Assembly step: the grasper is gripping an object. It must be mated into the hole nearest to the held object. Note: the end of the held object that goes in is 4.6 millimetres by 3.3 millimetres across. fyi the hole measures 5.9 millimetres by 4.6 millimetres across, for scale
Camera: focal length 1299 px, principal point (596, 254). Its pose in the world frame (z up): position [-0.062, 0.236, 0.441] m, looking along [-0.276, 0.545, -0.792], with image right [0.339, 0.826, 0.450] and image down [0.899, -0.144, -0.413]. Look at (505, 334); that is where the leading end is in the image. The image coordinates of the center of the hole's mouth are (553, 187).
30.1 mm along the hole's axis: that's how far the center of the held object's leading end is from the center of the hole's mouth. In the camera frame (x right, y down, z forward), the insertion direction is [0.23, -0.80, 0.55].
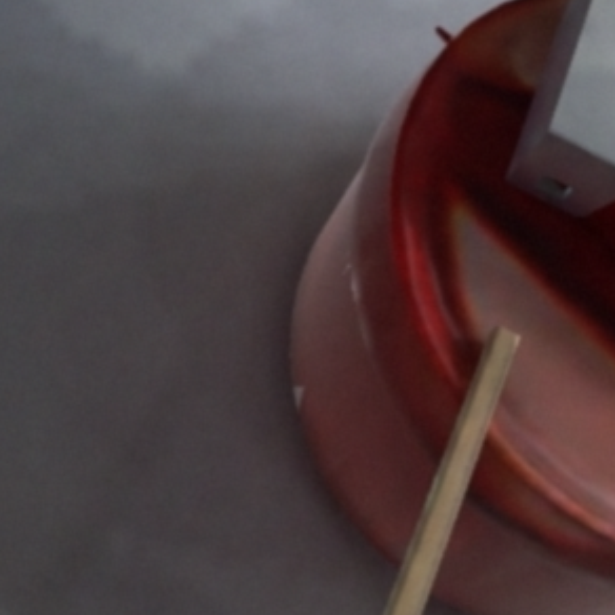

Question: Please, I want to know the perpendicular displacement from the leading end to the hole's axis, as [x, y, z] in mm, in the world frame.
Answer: [-0.3, -0.3, 1.8]

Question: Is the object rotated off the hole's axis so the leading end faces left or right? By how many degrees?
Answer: Right, 2°

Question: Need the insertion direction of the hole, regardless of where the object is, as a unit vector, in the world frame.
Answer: [-0.80, 0.61, 0.00]

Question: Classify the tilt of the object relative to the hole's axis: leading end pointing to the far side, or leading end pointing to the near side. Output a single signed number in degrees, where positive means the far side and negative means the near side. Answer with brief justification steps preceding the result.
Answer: If it were straight, the object would be seen about 61° from end-on
It's seen about 56° from end-on
Its tail end leans 61 - 56 = 5° to the near side, so its leading end points to the far side
Answer: 5

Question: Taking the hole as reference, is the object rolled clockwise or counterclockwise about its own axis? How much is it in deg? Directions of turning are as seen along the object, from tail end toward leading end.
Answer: Unclear from this view: somewhere between 22° clockwise and 11° counterclockwise. I'd look again from closer, or from another side.

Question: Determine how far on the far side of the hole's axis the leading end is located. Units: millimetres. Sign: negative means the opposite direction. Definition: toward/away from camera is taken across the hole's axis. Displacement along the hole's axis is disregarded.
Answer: 1.8

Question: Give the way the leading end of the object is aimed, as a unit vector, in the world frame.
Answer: [-0.76, 0.64, -0.08]

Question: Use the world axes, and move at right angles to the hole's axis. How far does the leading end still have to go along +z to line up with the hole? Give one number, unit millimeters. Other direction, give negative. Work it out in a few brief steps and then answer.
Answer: Move right ≈ 0.1 mm, along [0.58, 0.77, 0.26]
Move to the far side ≈ -1.8 mm, along [0.16, 0.21, -0.96]
z: 0.1 × 0.26 + -1.8 × -0.96 = 1.8 mm
Answer: 1.8

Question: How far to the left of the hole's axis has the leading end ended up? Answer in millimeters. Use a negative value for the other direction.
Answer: 0.1

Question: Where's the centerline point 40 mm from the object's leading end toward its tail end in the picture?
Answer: (428, 548)

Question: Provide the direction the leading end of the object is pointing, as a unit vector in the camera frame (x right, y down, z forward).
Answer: [0.24, -0.74, 0.63]

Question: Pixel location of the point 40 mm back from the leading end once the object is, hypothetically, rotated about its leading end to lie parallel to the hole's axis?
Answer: (432, 560)

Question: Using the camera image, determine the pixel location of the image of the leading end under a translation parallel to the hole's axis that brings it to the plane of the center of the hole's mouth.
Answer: (550, 193)
